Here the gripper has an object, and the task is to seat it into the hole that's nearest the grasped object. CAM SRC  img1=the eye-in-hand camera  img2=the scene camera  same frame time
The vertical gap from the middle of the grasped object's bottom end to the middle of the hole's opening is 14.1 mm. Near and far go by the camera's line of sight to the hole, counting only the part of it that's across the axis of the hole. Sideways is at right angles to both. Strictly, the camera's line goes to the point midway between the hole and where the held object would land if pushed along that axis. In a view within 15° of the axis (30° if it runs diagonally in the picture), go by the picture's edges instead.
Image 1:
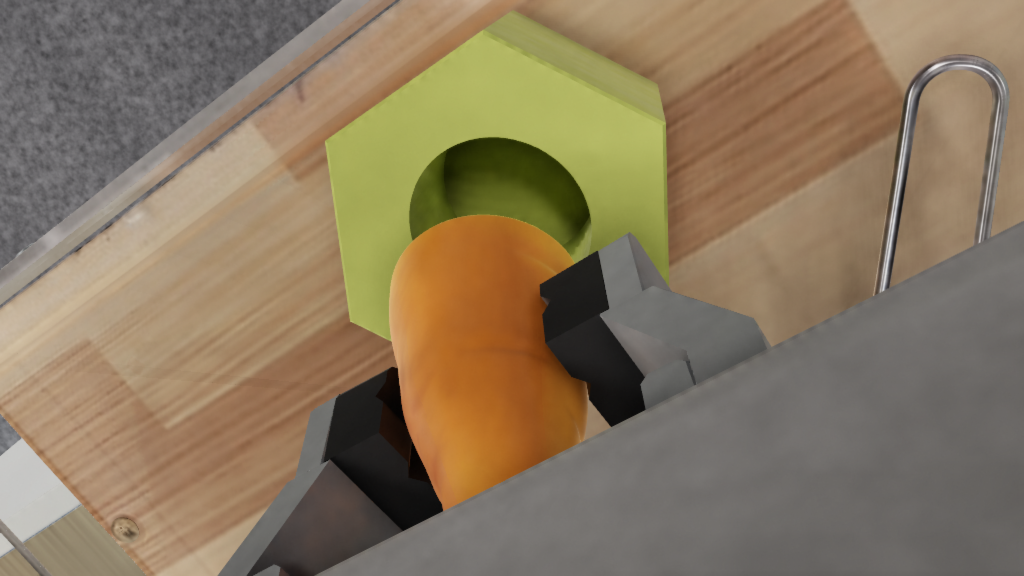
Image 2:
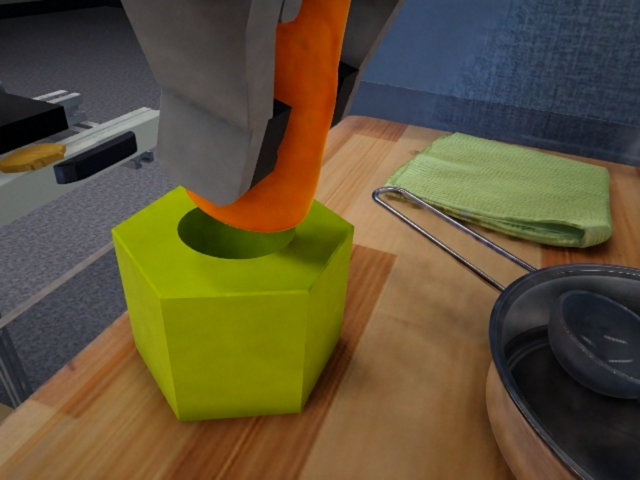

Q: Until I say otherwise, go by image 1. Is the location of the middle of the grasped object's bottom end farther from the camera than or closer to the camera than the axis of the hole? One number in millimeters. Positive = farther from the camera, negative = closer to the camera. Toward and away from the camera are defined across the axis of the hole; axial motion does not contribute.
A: 7.0
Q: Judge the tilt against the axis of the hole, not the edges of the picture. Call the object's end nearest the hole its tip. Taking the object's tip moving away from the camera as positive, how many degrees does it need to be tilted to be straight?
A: 9°
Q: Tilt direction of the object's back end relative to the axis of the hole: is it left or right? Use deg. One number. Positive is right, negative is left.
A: 12
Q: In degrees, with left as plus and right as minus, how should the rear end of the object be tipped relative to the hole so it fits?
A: +12°
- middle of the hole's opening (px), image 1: (498, 228)
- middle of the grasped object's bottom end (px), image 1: (486, 297)
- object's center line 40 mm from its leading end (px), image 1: (491, 469)
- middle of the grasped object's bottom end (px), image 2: (247, 193)
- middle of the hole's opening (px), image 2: (237, 226)
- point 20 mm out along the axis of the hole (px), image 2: (235, 159)
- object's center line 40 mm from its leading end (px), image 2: (289, 31)
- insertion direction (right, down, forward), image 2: [-0.07, 0.83, 0.55]
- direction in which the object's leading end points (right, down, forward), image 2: [-0.30, 0.74, 0.60]
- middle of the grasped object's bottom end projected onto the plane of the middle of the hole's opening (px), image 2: (248, 239)
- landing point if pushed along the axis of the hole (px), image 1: (497, 269)
